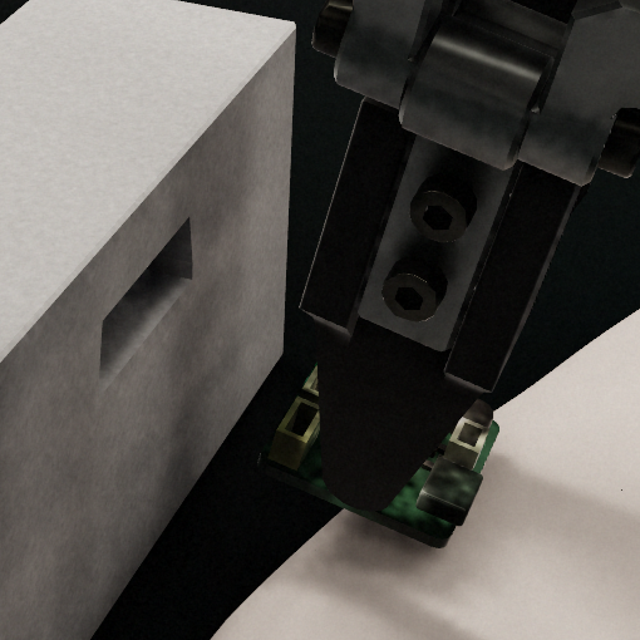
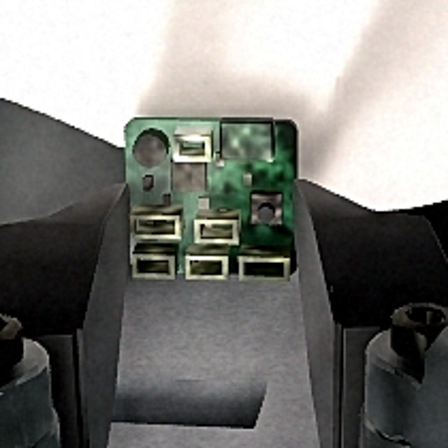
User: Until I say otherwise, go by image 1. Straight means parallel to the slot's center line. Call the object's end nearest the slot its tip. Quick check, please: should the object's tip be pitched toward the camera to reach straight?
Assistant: No
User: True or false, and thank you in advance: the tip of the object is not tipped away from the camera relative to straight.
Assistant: True
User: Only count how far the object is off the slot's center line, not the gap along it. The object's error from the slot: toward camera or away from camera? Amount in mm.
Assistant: Toward camera, 3.8 mm.
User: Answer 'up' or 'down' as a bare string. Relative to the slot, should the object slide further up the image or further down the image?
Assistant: up
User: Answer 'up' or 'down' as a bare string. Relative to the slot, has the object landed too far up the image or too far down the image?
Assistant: down
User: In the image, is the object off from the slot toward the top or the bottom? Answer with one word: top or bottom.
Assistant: bottom
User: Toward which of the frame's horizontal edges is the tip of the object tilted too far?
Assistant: Toward the top edge
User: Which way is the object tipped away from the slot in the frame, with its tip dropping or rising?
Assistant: rising
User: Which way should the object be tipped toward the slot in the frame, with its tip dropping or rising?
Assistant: dropping
